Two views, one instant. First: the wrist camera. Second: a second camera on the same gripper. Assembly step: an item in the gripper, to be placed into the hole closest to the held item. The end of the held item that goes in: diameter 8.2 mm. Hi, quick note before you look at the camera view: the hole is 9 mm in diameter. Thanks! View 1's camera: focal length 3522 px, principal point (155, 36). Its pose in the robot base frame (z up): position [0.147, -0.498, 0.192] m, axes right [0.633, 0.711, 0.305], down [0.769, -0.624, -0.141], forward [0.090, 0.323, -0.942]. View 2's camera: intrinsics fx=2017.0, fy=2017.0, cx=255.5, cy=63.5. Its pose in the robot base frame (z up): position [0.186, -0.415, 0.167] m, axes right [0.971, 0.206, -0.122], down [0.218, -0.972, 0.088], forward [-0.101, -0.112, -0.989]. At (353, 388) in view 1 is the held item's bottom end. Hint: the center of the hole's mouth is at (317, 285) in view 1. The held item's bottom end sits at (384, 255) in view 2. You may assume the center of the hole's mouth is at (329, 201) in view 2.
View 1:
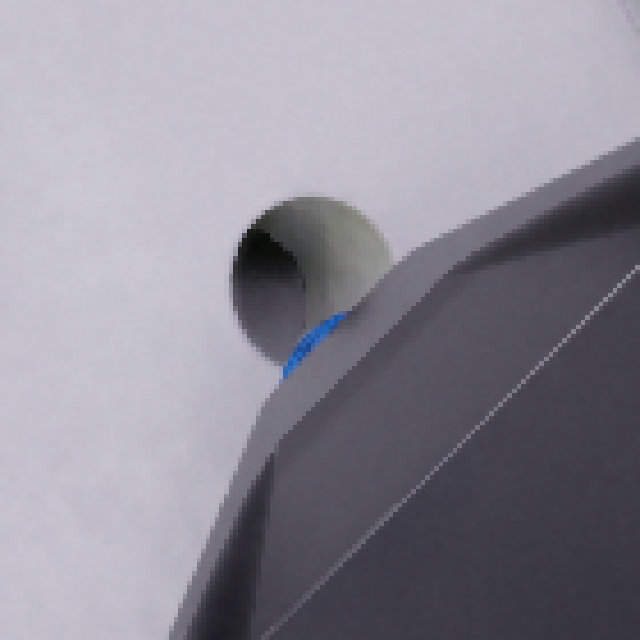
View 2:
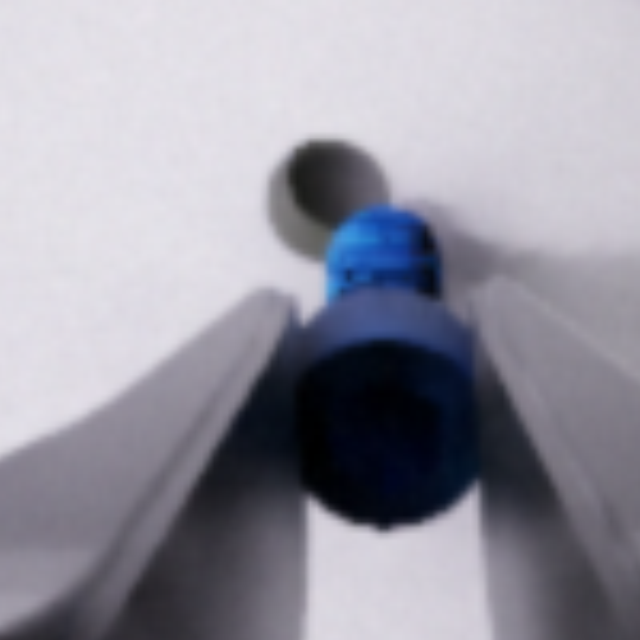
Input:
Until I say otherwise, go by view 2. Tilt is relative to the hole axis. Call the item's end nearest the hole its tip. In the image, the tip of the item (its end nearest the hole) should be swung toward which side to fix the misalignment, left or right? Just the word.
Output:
right
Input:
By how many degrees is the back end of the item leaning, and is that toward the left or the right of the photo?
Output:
3.3°, toward the right.
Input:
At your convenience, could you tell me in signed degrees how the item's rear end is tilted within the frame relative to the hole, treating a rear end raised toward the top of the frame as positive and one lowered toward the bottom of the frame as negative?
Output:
-11.6°
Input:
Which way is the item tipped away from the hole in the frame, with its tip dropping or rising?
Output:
rising
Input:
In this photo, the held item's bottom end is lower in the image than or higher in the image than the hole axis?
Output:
lower
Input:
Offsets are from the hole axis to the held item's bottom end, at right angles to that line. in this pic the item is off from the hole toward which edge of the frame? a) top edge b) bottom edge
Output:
b
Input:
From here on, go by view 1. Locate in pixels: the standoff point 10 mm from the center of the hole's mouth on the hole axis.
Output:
(387, 270)
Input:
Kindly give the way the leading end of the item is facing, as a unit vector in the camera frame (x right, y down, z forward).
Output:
[-0.23, -0.05, 0.97]
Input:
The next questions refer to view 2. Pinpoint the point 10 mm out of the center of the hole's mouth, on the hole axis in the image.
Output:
(316, 224)
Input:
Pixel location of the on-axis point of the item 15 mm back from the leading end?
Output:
(383, 342)
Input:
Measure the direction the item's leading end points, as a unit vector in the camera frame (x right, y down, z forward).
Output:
[0.06, -0.29, 0.96]
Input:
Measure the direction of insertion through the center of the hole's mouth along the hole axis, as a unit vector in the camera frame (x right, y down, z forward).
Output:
[0.12, -0.09, 0.99]
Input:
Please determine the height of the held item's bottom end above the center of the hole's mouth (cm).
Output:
0.19
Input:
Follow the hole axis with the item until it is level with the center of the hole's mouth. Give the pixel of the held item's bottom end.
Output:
(385, 251)
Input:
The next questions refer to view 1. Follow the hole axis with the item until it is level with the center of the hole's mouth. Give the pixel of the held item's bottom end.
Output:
(340, 389)
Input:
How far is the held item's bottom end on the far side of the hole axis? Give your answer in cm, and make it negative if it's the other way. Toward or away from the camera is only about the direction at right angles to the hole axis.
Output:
0.03
